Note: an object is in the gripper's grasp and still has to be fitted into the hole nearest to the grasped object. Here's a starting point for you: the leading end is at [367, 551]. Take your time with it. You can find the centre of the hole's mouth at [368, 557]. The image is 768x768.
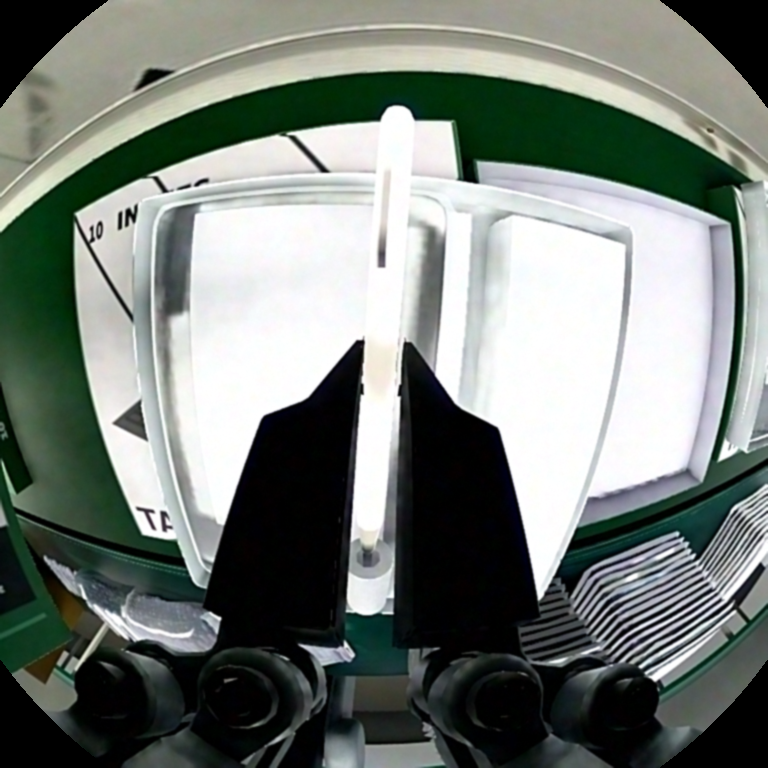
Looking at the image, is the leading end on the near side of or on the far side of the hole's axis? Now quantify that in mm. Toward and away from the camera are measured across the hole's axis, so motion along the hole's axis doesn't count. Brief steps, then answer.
Leading end at [367, 551], hole at [368, 557]
Gap along the axis ≈ 22.2 mm
Pushed straight in, it lands at [366, 577]
Its miss has a component of 20.3 px to the near side
Scale that way ≈ 2.27 px/mm
Offset = 20.3 / 2.27 = 8.9 mm
=> 8.9 mm to the near side
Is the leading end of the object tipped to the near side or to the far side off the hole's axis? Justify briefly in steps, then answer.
If it were straight, the object would be seen about 27° from end-on
It's seen about 42° from end-on
Its back end leans 42 - 27 = 15° to the far side, so its leading end points to the near side
=> Near side
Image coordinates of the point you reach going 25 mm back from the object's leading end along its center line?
[371, 491]
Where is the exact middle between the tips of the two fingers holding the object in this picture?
[380, 345]
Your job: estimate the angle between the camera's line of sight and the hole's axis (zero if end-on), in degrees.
26
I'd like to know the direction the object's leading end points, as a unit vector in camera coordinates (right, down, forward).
[-0.07, 0.95, 0.32]
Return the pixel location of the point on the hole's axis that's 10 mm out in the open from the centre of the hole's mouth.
[368, 545]
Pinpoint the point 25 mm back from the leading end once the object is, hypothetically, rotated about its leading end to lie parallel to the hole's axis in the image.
[369, 508]
